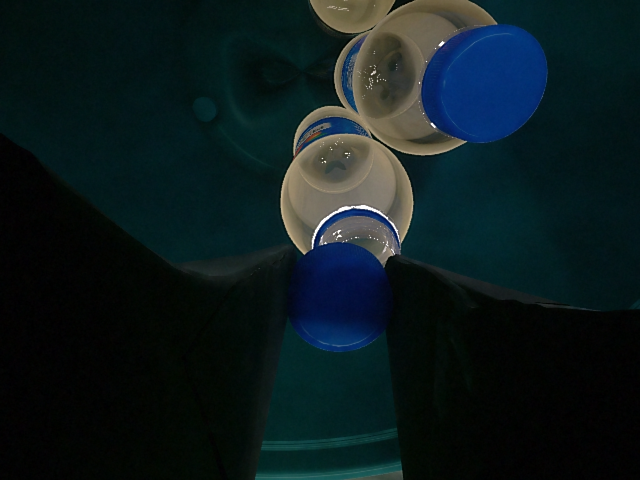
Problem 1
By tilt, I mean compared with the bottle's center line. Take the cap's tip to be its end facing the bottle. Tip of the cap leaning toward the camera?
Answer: No

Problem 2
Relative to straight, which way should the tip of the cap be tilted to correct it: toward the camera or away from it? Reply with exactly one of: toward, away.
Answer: toward

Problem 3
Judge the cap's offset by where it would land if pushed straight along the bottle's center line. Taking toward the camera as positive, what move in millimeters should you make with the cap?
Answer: 1.7 mm

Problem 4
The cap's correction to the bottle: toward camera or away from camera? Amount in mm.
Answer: Toward camera, 1.7 mm.

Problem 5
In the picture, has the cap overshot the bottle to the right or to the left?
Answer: It has overshot to the left.

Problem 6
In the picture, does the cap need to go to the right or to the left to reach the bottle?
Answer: It needs to go to the right.
